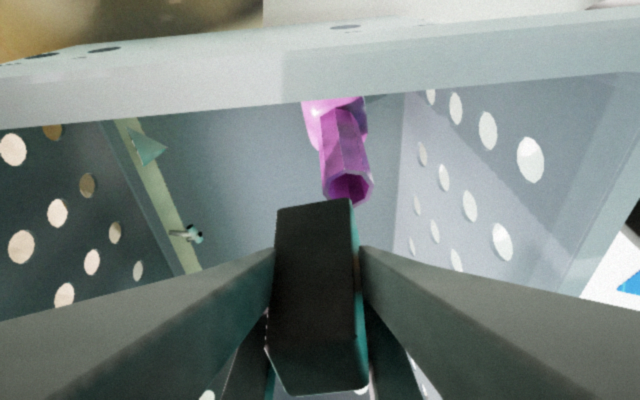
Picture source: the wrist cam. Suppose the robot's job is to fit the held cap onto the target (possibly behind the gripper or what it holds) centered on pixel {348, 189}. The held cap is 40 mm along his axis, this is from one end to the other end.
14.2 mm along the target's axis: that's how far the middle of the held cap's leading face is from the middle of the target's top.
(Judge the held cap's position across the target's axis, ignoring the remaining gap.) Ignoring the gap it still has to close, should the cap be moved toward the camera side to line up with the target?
Yes
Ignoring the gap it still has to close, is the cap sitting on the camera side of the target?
No
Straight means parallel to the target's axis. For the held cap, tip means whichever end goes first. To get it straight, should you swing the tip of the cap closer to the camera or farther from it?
closer
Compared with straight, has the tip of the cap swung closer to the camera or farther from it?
farther
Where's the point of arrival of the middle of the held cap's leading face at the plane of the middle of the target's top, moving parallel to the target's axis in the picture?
(317, 198)
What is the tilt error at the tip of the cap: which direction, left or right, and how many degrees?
Right, 3°
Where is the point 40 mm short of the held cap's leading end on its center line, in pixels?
(318, 372)
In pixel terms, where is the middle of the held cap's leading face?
(320, 232)
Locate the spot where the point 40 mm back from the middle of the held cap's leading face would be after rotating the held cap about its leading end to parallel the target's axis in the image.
(331, 384)
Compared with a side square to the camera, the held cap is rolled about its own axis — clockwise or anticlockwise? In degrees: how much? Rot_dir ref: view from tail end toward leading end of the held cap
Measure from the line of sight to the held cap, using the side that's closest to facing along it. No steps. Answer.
Anticlockwise, 13°
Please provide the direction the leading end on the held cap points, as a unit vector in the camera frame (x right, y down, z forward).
[0.01, -0.55, 0.83]
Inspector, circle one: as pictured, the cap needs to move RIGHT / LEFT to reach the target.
Right
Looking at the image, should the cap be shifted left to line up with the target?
No
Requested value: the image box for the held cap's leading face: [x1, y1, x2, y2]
[275, 196, 362, 264]
